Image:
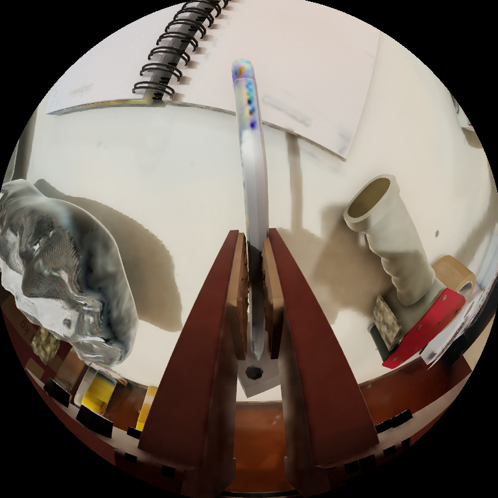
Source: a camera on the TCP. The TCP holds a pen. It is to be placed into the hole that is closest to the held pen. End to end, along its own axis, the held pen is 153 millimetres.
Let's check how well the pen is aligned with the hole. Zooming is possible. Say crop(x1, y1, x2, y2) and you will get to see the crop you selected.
crop(230, 310, 330, 410)
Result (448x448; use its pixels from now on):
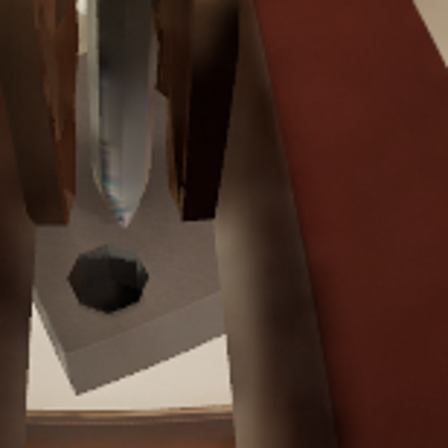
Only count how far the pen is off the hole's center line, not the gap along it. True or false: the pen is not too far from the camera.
False
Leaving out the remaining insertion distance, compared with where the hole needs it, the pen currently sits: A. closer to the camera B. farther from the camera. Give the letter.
B
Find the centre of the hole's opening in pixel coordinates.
[108, 278]
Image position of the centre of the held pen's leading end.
[124, 224]
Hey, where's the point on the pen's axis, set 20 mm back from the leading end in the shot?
[121, 157]
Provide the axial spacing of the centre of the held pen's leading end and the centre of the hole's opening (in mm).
1
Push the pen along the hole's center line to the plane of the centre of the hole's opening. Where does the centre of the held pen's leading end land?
[124, 227]
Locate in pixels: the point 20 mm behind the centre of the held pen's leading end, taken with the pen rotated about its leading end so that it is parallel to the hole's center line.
[120, 158]
